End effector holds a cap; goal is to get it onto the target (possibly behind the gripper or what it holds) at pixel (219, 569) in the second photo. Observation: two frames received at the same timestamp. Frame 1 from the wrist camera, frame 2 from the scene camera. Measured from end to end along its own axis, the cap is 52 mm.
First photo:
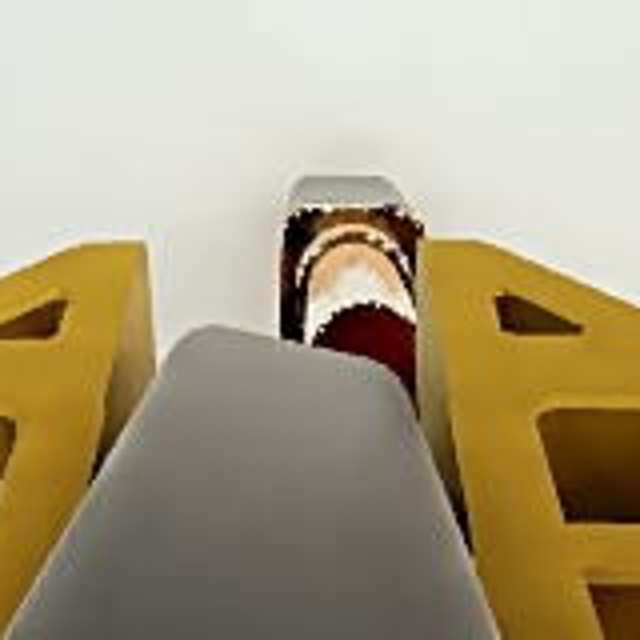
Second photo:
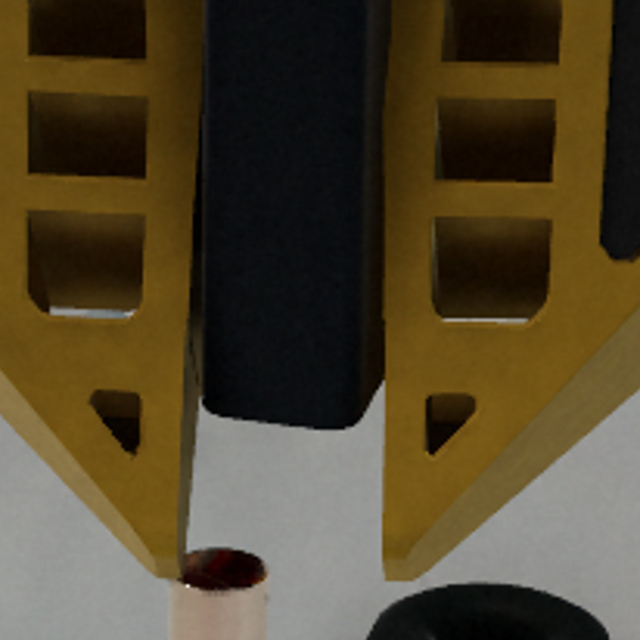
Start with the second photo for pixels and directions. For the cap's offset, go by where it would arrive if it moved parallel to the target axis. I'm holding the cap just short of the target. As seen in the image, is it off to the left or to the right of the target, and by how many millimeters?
To the right, 6.5 mm
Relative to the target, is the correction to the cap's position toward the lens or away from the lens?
Toward the lens
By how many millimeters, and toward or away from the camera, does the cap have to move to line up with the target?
2.0 mm toward the camera.
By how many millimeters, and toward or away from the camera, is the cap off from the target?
2.0 mm away from the camera.
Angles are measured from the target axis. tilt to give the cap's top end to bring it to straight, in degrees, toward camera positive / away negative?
-2°
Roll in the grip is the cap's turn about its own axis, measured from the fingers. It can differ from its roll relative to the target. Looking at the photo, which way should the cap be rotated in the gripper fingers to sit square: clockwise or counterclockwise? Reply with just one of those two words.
counterclockwise
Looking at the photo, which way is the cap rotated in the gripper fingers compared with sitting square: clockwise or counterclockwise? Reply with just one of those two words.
clockwise
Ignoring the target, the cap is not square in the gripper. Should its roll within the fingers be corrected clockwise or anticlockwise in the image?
Anticlockwise
